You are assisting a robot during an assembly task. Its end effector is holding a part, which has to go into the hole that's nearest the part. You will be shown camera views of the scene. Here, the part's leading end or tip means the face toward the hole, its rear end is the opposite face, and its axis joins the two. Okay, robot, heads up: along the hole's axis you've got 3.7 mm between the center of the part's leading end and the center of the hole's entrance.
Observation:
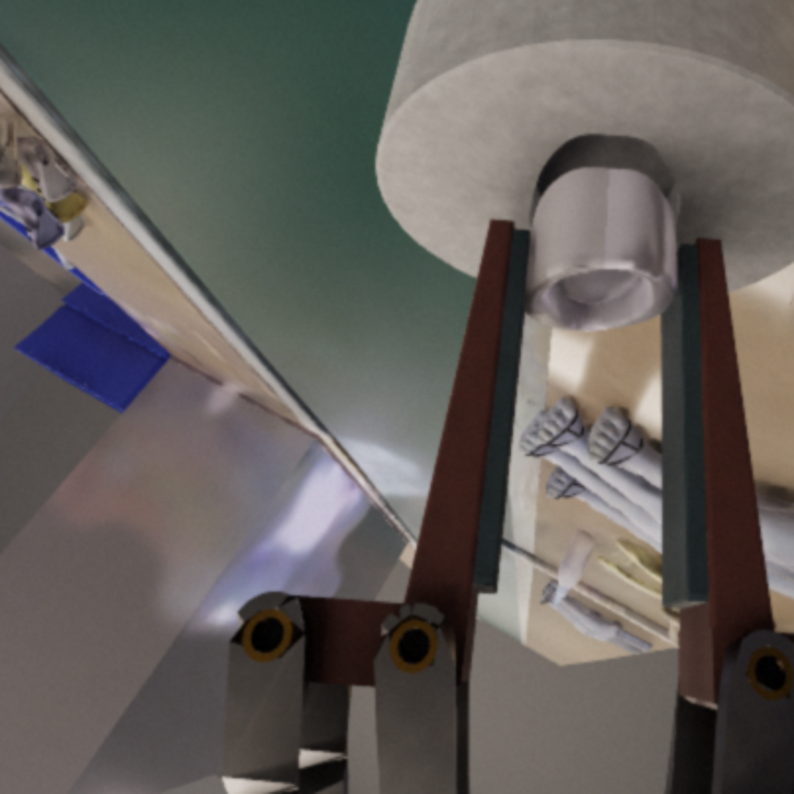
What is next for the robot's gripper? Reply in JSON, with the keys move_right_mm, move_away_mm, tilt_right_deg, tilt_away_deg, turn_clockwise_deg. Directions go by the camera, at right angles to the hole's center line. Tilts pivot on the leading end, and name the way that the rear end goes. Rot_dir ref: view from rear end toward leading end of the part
{"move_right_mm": 0.1, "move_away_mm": 0.1, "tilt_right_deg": -1, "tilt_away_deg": -6, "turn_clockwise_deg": 0}
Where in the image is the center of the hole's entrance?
(603, 213)
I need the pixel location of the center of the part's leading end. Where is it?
(601, 229)
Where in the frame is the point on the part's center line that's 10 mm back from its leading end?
(598, 276)
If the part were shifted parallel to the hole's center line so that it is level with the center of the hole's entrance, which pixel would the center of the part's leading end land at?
(602, 213)
